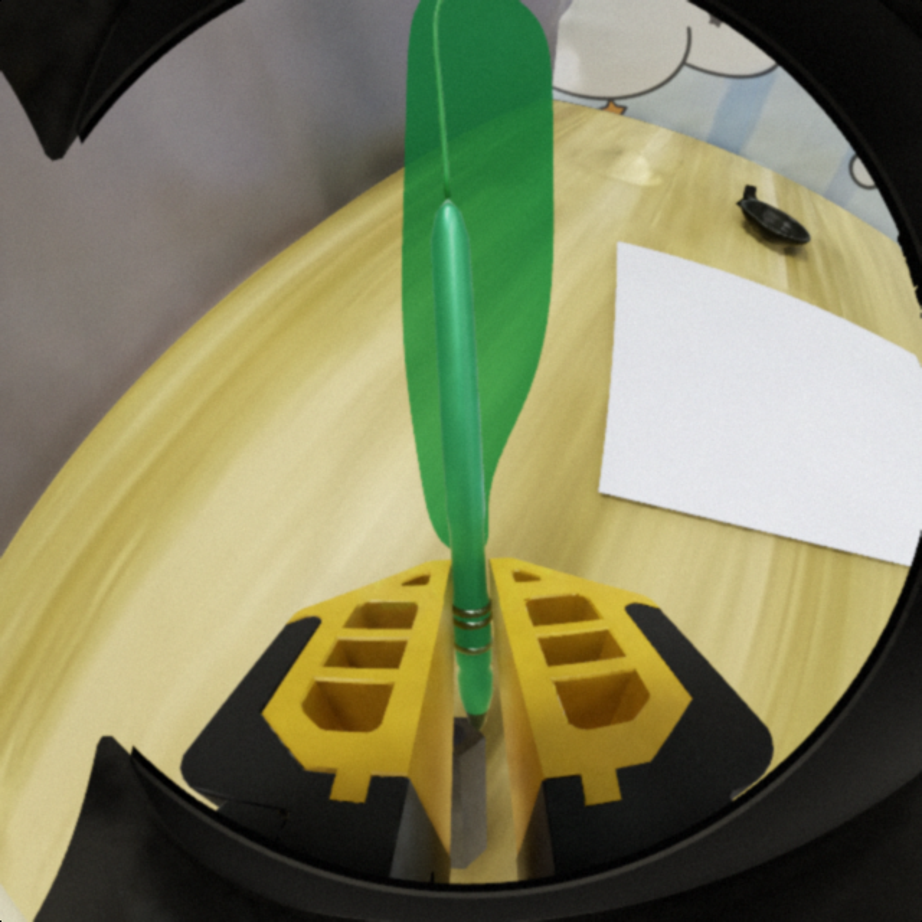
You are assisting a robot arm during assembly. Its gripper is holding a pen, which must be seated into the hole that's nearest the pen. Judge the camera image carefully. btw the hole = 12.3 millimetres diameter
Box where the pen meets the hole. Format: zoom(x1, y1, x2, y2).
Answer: zoom(390, 600, 600, 810)
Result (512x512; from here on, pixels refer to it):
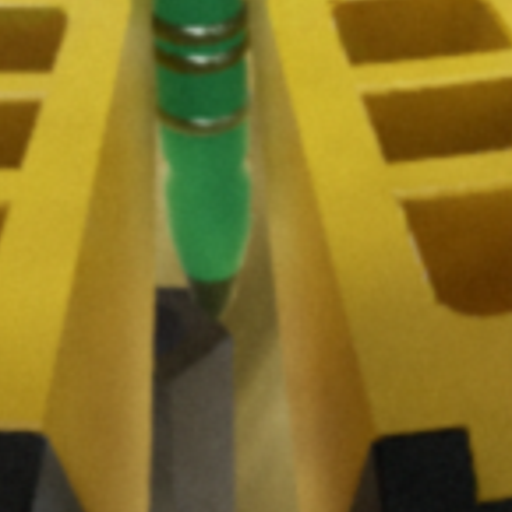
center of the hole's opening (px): (131, 329)
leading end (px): (214, 317)
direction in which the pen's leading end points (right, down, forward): [0.06, 0.98, 0.21]
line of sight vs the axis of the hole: 54.5°
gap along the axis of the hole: 3 mm
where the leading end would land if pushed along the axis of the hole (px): (215, 339)
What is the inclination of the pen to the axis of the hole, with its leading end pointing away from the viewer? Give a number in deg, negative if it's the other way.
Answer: 11.5
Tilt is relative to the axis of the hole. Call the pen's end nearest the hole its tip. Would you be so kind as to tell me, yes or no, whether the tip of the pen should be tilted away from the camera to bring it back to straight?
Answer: No
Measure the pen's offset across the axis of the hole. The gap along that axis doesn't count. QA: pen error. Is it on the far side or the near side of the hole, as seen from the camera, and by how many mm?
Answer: Near side, 3 mm
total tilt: 11.6°
